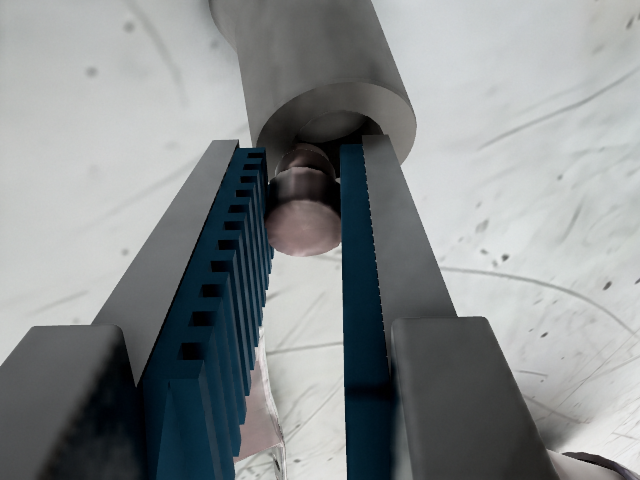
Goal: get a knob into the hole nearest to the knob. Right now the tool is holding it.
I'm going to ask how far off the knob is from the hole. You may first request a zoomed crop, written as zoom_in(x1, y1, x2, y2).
zoom_in(190, 50, 450, 310)
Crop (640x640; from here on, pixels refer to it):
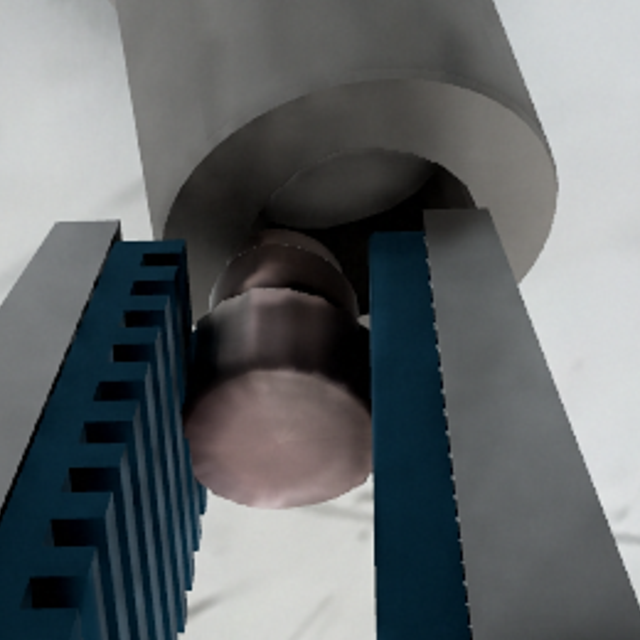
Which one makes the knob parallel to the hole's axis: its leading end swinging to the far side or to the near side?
Near side
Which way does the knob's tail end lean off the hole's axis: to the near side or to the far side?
Near side
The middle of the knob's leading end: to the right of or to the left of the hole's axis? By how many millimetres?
5.1 mm left
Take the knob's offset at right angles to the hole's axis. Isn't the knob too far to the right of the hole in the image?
No
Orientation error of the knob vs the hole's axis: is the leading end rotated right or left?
Right
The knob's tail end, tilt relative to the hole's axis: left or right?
Left
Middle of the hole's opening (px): (361, 238)
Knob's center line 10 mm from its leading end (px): (277, 392)
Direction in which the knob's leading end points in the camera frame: [0.01, -0.72, 0.69]
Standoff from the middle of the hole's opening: 2.0 mm
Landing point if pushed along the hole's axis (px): (277, 251)
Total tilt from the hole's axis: 13.4 degrees
